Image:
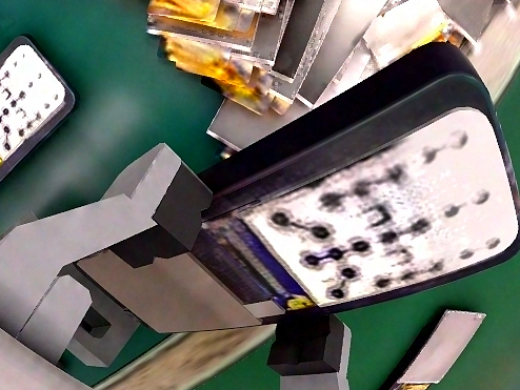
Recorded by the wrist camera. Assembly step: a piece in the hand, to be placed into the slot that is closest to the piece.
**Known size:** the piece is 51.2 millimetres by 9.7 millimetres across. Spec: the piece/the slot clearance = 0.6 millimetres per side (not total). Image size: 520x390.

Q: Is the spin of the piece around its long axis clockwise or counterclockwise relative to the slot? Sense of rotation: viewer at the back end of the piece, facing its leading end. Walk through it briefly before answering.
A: Across its leading end, its midline runs from [70, 252] to [153, 323]
Matched to the slot, that would run from [73, 248] to [151, 327]
So it's rolled about 5° counterclockwise
=> counterclockwise
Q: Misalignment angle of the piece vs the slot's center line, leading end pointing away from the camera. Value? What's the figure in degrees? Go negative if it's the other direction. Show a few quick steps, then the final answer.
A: If it were straight, the piece would be seen about 26° from end-on
It's seen about 31° from end-on
Its back end leans 31 - 26 = 5° away from the camera, so its leading end points towards the camera
=> -5
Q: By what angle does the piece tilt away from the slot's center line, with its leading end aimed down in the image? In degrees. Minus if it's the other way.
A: -6
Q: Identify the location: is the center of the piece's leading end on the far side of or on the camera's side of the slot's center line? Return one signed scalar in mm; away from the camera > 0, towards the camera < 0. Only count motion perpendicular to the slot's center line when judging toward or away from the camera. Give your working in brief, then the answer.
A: Leading end at [113, 290], slot at [63, 295]
Gap along the axis ≈ 29.2 mm
Pushed straight in, it lands at [88, 300]
Its miss has a component of 20.2 px away from the camera
Scale that way ≈ 2.03 px/mm
Offset = 20.2 / 2.03 = 10.0 mm
=> +10.0
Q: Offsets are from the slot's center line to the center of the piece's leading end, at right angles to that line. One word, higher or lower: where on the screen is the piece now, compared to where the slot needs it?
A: lower
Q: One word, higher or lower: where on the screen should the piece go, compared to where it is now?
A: higher
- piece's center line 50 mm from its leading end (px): [203, 270]
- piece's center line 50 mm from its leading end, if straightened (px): [187, 259]
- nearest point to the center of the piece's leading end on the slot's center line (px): [84, 284]
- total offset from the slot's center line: 12.0 mm
